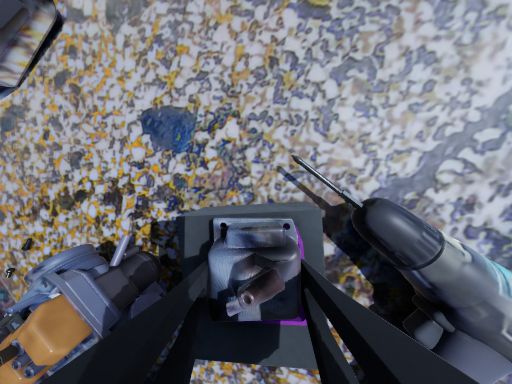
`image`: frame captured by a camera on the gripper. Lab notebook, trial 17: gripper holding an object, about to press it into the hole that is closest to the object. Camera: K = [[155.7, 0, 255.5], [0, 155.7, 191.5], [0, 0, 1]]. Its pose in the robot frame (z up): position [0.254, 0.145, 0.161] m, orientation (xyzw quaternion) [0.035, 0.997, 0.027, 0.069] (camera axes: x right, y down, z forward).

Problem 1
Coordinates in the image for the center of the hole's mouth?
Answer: (262, 275)
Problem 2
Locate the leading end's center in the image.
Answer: (255, 264)
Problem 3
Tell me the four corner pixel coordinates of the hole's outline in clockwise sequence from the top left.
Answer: (219, 231), (301, 228), (307, 322), (226, 318)
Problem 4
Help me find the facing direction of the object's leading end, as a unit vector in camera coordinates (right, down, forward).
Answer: [-0.01, -0.05, 1.00]
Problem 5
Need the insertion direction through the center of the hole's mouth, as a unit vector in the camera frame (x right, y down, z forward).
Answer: [0.14, -0.06, 0.99]
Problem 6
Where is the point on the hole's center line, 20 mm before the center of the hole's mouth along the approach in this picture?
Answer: (259, 294)
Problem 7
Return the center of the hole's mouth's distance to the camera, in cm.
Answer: 13.1 cm
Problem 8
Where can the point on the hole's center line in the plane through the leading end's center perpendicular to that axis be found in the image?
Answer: (261, 280)
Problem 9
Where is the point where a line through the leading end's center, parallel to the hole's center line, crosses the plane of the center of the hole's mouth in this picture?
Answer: (256, 260)
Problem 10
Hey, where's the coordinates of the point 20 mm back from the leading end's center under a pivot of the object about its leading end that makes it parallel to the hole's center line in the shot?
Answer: (251, 282)
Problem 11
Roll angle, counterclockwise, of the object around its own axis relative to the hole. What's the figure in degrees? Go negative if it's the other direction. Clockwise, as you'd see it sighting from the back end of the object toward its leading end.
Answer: -5
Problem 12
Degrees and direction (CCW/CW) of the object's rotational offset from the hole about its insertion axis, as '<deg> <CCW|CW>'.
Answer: 5 CW
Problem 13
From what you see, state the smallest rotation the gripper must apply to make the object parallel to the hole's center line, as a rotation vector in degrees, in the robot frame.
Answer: [0, 8, 0]
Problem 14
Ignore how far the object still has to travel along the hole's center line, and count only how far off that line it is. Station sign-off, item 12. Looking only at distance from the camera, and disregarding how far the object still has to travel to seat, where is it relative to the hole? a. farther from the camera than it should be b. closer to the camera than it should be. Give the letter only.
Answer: b
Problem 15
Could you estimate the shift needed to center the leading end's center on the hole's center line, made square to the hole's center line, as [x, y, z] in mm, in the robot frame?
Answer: [-3.2, 11.7, 0.0]
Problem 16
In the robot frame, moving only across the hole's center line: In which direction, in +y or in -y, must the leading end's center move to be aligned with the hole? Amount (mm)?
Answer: 11.7 mm +y
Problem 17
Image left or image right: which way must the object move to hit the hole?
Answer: Image right
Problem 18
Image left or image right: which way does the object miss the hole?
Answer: Image left
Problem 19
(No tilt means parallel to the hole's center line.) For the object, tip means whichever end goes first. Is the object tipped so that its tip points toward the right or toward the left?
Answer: Its tip points toward the left.
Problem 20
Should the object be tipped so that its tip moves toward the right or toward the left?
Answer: Its tip should move toward the right.
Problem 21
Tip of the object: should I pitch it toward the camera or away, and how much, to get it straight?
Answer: Toward, 2°
